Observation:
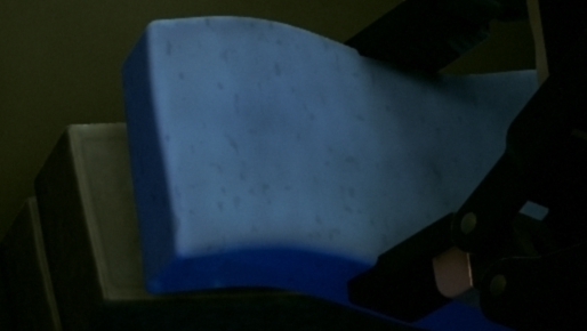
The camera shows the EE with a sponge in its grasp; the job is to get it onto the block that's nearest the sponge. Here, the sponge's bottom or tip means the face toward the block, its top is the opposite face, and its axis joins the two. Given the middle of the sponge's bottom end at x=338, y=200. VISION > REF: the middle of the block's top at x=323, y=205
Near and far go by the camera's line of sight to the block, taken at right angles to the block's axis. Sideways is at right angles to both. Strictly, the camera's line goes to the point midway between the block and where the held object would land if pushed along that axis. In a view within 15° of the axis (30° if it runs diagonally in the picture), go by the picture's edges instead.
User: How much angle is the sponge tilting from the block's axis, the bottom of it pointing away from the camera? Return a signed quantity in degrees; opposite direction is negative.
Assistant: -2
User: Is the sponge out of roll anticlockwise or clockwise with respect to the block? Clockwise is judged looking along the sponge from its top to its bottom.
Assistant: Clockwise
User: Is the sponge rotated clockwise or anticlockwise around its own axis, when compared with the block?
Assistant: Clockwise
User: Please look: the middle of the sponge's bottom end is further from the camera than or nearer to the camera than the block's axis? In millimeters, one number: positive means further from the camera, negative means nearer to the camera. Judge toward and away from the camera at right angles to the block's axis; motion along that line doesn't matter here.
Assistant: -1.5
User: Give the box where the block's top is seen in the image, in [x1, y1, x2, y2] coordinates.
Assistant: [63, 113, 573, 309]
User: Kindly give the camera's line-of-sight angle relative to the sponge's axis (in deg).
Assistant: 39
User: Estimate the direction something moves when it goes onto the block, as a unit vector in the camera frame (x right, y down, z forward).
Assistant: [-0.33, 0.50, 0.80]
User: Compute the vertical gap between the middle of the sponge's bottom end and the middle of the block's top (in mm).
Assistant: 7.2
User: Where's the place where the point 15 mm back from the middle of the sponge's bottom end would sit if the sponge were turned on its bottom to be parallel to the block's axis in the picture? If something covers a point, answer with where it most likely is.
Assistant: x=361, y=170
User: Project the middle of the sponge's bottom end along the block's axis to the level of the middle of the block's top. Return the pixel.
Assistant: x=327, y=214
